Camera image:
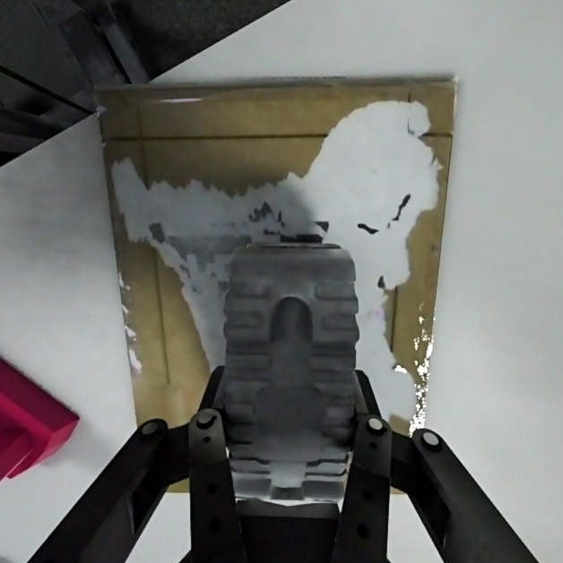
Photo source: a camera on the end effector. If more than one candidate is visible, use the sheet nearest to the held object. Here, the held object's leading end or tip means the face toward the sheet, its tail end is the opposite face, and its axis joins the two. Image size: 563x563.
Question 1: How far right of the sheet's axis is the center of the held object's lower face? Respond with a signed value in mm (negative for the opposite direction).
11.7
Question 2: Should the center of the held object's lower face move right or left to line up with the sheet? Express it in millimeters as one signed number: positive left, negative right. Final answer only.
11.7
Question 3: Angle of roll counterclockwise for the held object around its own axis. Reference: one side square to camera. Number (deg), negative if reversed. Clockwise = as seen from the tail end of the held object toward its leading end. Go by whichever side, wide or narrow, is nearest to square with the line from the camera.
-1
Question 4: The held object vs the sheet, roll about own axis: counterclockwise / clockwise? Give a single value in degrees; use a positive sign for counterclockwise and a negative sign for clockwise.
-1
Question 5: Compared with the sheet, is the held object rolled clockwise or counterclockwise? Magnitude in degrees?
1 degree clockwise
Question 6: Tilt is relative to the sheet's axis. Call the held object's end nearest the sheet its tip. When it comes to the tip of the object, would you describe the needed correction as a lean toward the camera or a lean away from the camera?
Away
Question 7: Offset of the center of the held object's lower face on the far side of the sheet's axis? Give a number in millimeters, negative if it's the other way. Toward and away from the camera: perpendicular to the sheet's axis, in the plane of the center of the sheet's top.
11.7
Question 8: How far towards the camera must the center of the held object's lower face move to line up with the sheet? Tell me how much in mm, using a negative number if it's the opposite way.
11.7
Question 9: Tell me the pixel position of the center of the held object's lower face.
[291, 353]
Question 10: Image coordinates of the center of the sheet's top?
[275, 319]
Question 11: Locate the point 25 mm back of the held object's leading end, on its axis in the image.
[291, 382]
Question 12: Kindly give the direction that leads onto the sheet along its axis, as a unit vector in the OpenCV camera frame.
[0.02, -0.20, 0.98]
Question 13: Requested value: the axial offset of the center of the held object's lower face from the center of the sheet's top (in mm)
19.5
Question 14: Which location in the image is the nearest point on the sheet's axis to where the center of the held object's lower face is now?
[273, 334]
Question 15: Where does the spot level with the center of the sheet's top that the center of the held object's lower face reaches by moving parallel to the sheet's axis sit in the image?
[291, 336]
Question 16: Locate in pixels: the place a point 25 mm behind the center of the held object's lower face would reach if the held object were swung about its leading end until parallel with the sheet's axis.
[291, 379]
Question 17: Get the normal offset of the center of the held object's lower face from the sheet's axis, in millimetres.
16.5
